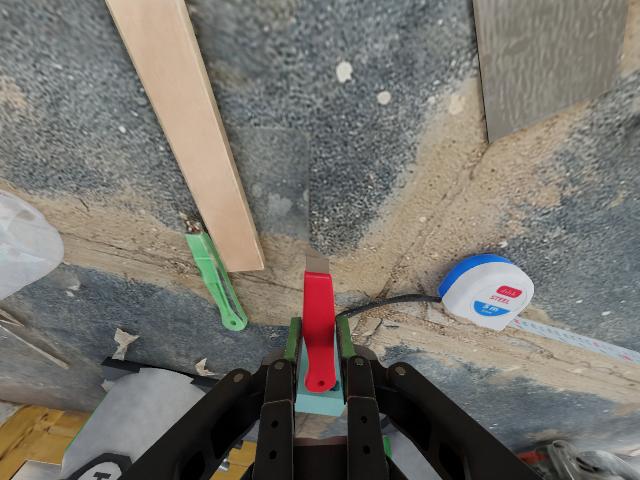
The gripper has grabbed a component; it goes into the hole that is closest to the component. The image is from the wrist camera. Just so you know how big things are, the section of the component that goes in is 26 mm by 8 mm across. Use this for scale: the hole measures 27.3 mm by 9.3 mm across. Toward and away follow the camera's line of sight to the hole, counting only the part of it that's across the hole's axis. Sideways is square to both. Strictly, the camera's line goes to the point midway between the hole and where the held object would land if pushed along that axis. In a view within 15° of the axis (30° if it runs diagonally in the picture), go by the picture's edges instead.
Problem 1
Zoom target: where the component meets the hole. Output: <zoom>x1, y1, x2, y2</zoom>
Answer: <zoom>270, 320, 400, 450</zoom>
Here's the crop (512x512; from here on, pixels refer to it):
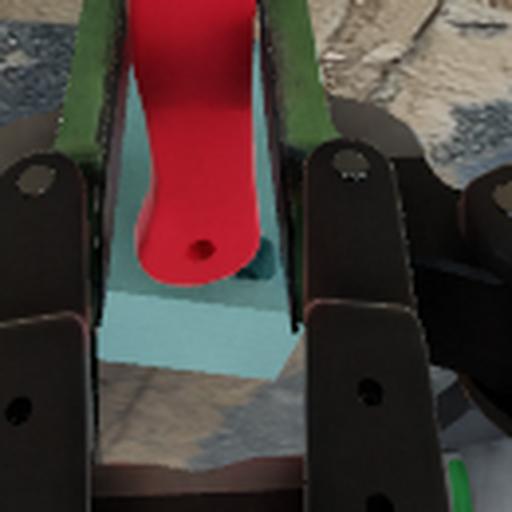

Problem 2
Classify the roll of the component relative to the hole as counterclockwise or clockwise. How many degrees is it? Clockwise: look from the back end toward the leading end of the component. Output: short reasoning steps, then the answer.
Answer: Across its leading end, its midline runs from [171, 273] to [225, 264]
Matched to the hole, that would run from [171, 268] to [226, 269]
So it's rolled about 9° counterclockwise
So: counterclockwise, 9°

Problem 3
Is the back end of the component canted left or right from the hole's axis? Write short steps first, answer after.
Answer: Leading end at [198, 269]
50 mm back along its center line: [192, 118]
If it were straight, that would be at [251, 141]
The difference has a component of 63.0 px left
At about 5.55 px/mm, that's 63.0 / 5.55 = 11.4 mm
Its back end leans asin(11.4 / 50) = 13° that way, so its leading end points right
So: left

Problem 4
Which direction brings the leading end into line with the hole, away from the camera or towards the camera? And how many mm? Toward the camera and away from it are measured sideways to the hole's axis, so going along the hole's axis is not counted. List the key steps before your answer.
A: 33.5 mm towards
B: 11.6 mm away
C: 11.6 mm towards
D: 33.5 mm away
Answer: Leading end at [198, 269], hole at [217, 253]
Gap along the axis ≈ 13.1 mm
Pushed straight in, it lands at [187, 296]
Its miss has a component of 54.0 px towards the camera
Scale that way ≈ 4.65 px/mm
Offset = 54.0 / 4.65 = 11.6 mm
So: B

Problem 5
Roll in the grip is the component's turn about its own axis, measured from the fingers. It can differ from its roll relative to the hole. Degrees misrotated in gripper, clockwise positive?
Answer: -7°

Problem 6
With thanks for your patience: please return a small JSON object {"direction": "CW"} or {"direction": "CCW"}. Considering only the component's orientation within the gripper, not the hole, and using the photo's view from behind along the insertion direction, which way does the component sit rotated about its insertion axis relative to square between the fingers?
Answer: {"direction": "CCW"}

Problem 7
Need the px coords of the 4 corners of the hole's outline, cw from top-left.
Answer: [161, 224], [273, 238], [275, 282], [159, 268]

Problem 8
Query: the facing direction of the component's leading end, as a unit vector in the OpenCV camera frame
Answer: [0.02, 0.89, 0.46]

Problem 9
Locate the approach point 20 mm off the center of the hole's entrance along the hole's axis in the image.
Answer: [236, 209]

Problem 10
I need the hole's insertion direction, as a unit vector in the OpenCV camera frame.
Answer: [-0.19, 0.84, 0.51]

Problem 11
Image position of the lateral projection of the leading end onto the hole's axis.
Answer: [229, 224]
